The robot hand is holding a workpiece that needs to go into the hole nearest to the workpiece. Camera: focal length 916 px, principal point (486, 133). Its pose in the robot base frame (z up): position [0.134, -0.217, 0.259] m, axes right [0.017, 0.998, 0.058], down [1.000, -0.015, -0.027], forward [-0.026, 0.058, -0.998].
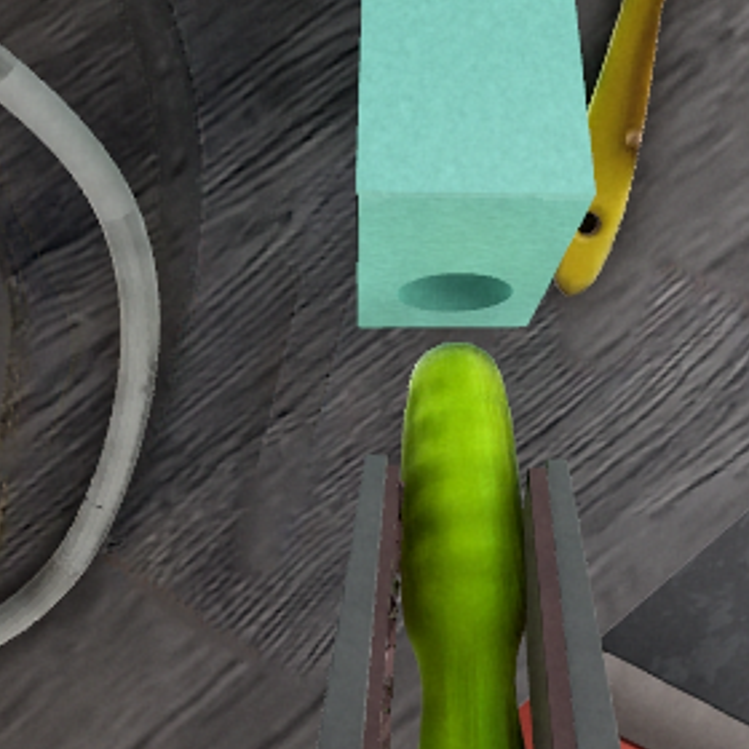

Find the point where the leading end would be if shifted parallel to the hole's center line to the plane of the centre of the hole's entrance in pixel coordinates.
(453, 298)

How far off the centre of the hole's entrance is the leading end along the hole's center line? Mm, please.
11.2 mm

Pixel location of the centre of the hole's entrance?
(455, 293)

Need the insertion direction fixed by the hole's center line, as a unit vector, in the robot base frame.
[-0.89, 0.00, -0.46]

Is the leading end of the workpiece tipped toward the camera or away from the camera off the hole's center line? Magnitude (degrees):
14.8° away

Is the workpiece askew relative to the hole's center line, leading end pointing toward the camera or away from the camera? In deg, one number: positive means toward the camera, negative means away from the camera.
-14.8

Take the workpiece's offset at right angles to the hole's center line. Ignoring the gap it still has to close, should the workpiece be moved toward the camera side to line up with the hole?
Yes

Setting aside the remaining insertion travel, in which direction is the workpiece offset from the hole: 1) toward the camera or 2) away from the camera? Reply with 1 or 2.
2

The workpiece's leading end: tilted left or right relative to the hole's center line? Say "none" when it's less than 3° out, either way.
none

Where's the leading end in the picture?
(454, 354)

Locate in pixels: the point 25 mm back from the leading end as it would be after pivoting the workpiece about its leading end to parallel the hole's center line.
(458, 490)

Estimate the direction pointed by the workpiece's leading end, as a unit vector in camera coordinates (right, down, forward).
[-0.06, -0.72, 0.69]

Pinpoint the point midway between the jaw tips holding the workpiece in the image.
(463, 503)

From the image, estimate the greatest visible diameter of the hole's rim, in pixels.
116

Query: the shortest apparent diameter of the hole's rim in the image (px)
38

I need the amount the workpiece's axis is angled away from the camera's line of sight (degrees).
59.9
